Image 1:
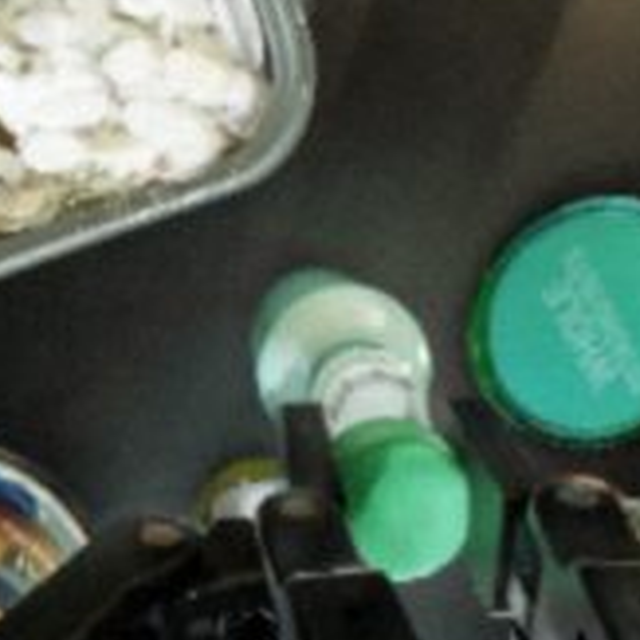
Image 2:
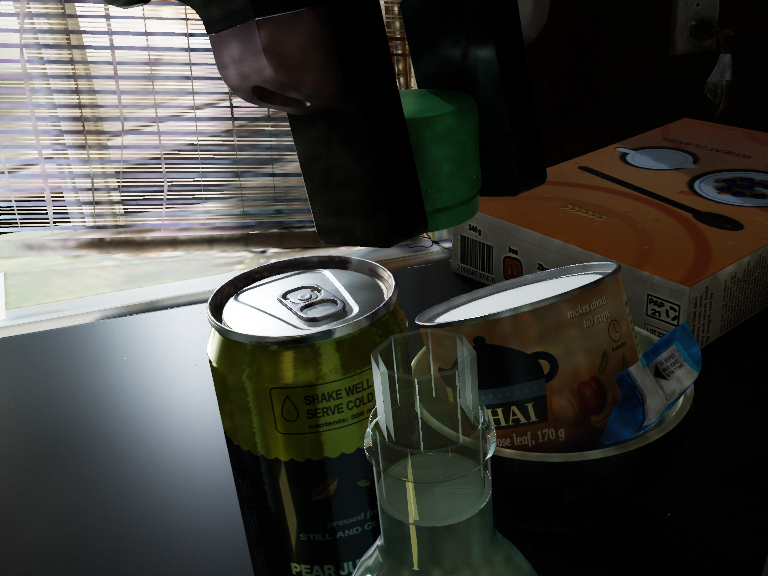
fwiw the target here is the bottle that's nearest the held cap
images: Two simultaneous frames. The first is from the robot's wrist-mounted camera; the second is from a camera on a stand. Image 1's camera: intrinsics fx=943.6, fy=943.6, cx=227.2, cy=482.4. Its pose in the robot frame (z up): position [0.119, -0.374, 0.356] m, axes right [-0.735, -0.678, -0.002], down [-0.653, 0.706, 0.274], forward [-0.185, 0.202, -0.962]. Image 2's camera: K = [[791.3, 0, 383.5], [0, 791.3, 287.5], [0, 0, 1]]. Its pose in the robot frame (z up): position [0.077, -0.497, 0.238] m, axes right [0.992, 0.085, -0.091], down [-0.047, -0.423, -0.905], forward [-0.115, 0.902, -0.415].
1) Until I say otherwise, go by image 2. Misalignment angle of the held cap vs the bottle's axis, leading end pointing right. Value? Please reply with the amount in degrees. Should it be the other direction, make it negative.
-1
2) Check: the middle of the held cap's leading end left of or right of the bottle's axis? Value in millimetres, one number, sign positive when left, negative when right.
-0.3
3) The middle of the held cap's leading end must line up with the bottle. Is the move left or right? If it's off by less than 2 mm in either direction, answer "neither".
neither
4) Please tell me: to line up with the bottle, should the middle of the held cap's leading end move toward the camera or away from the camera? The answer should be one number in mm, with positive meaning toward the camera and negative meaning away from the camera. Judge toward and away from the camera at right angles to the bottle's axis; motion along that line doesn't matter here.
6.0
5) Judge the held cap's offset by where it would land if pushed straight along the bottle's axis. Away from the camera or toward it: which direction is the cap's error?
Away from the camera.
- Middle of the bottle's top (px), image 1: [382, 425]
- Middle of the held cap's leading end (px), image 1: [382, 481]
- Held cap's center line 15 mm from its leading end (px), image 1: [396, 503]
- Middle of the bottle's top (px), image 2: [422, 352]
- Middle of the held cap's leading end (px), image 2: [412, 209]
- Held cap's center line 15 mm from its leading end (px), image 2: [407, 129]
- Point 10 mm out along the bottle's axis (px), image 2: [419, 306]
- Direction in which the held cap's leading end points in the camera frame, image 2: [0.08, 0.90, 0.43]
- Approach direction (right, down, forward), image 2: [0.09, 0.91, 0.42]
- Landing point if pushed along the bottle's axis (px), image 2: [423, 338]
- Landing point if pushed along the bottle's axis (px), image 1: [362, 446]
